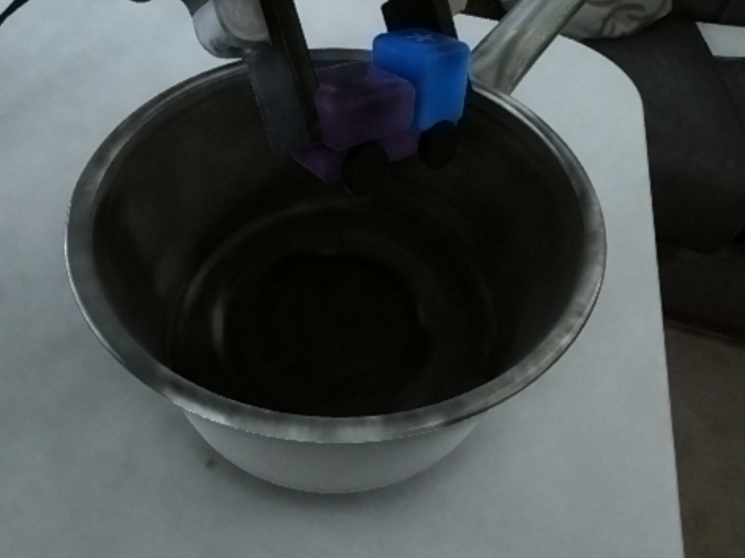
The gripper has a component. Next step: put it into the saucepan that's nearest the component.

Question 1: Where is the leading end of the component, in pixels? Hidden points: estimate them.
(377, 165)
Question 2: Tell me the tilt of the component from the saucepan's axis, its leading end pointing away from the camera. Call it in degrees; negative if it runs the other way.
-14
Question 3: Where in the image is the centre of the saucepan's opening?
(343, 176)
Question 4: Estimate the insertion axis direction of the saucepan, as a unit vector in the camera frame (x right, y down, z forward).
[-0.05, 0.72, 0.69]
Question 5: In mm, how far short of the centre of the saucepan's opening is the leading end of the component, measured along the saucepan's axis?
8 mm
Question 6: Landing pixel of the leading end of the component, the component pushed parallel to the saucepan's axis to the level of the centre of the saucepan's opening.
(375, 186)
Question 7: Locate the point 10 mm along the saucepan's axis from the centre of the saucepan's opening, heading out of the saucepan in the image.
(344, 152)
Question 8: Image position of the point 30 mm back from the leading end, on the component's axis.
(385, 64)
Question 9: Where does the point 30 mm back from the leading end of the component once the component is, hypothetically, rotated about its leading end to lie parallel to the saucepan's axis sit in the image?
(386, 76)
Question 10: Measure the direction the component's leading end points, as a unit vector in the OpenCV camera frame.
[-0.05, 0.86, 0.50]
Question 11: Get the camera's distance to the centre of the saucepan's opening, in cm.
16.4 cm
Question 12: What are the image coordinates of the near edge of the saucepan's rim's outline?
(320, 419)
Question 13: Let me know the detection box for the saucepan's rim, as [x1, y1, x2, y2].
[84, 53, 590, 416]
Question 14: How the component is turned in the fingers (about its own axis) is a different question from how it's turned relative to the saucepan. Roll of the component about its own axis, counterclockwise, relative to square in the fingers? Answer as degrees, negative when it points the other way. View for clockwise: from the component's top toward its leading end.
1
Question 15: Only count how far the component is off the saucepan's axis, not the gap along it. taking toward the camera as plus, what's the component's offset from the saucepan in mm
+3 mm
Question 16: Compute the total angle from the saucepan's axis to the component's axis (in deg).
14 degrees
